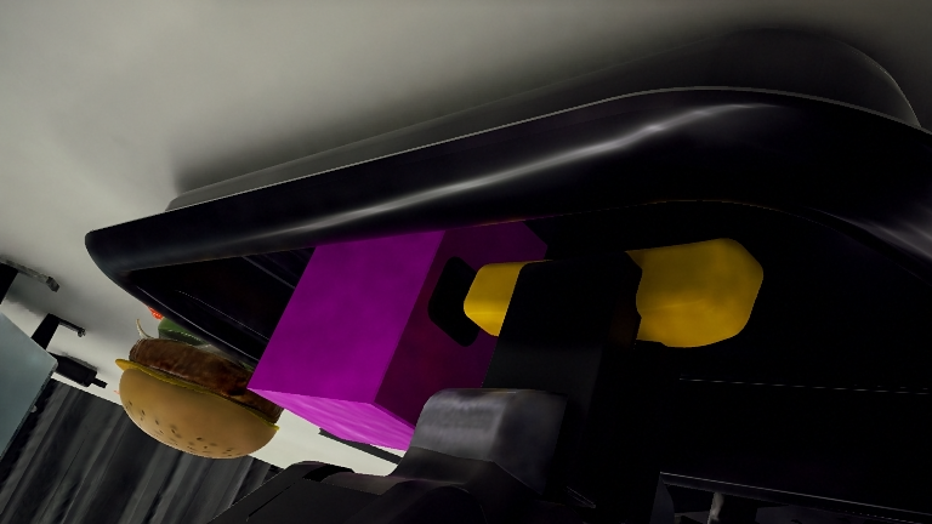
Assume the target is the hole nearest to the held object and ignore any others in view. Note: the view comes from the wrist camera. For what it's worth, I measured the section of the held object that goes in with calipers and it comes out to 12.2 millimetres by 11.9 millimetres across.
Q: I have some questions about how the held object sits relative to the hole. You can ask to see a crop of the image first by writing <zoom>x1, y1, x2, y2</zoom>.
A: <zoom>370, 110, 710, 450</zoom>
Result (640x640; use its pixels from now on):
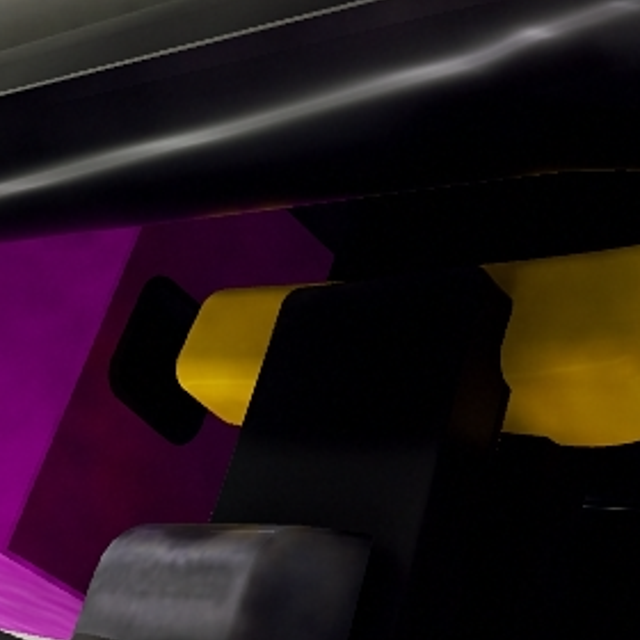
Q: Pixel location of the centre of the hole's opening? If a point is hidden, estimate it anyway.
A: (171, 360)
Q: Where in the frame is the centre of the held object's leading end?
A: (208, 360)
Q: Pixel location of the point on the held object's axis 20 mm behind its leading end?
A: (363, 354)
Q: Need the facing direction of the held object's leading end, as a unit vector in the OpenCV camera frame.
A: [-0.70, 0.06, 0.71]
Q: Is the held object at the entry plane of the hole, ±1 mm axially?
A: No
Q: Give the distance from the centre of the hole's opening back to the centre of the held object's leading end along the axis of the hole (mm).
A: 9.8
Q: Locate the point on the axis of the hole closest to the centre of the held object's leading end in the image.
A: (236, 358)
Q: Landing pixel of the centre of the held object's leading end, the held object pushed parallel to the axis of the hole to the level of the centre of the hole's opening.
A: (142, 362)
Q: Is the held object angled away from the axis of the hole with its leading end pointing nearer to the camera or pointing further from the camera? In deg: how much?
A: 0°
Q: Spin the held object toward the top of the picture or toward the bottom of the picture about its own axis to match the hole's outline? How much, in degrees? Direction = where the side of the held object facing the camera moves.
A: 2° down
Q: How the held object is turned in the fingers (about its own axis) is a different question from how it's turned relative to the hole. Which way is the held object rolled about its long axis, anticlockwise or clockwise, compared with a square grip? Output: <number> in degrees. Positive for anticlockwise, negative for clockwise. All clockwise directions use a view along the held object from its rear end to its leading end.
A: -2
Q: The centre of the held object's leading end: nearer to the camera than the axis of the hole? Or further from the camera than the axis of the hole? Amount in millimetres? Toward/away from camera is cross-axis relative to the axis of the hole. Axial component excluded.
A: 4.2 mm nearer
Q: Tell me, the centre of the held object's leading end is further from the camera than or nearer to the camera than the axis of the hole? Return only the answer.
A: Nearer
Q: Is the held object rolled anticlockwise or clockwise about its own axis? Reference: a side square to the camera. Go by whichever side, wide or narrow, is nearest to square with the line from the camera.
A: Clockwise
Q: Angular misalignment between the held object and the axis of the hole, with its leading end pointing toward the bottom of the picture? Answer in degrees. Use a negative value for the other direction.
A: 0
